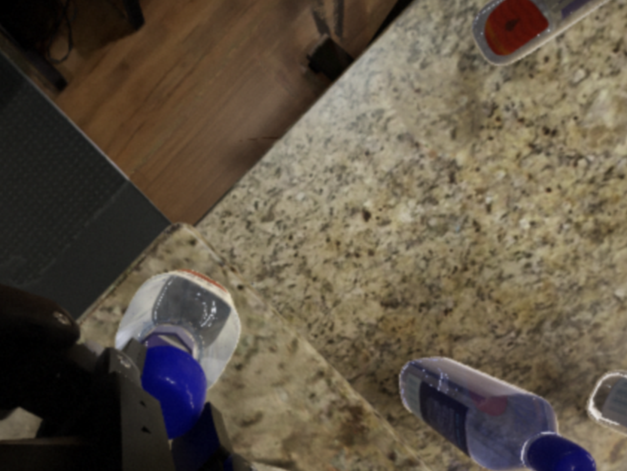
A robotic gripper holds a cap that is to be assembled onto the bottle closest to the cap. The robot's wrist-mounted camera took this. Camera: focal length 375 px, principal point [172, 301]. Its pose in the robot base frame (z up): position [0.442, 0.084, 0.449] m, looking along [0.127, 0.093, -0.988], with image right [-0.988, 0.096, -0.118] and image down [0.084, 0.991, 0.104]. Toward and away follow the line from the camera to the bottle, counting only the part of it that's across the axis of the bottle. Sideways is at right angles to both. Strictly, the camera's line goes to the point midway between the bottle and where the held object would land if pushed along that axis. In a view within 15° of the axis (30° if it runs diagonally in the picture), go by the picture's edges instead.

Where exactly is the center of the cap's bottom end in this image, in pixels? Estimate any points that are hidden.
[168, 378]

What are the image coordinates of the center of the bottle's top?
[163, 360]

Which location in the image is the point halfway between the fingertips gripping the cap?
[158, 395]

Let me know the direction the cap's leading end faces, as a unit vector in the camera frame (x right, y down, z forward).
[0.21, -0.35, 0.91]

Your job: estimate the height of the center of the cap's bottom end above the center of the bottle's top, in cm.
1.31 cm

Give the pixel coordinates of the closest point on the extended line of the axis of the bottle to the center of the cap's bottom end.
[158, 369]

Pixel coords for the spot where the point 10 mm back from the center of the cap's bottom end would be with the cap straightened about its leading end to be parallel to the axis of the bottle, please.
[164, 387]

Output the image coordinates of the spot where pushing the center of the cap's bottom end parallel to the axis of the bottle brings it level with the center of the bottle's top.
[172, 369]

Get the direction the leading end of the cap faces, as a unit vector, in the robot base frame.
[-0.12, -0.24, -0.96]

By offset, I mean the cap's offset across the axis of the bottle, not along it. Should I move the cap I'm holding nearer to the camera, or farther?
I should move it nearer.

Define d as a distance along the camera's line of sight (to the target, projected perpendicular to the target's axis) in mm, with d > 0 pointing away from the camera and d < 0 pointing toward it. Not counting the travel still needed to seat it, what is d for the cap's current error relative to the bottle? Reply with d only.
1.8

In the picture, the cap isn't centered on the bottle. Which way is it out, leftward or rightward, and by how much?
Rightward, 5.1 mm

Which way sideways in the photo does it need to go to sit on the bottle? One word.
left

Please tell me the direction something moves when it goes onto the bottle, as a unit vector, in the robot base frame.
[0.00, 0.00, -1.00]

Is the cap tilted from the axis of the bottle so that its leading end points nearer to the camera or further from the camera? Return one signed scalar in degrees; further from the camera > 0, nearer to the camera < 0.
-16
